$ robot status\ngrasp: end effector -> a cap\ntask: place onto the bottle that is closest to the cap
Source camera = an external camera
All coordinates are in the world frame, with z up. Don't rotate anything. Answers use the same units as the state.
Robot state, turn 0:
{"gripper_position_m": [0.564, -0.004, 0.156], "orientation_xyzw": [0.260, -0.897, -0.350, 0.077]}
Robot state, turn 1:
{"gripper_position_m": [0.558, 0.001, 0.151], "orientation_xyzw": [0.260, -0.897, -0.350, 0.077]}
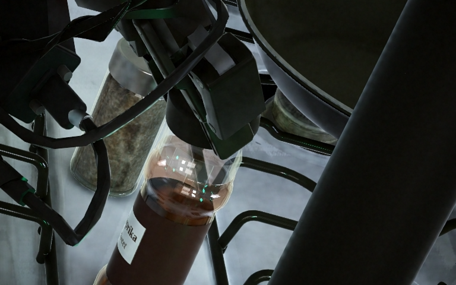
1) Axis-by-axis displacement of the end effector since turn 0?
[-0.006, 0.005, -0.005]
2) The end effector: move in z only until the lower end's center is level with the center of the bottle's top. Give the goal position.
[0.558, 0.001, 0.140]
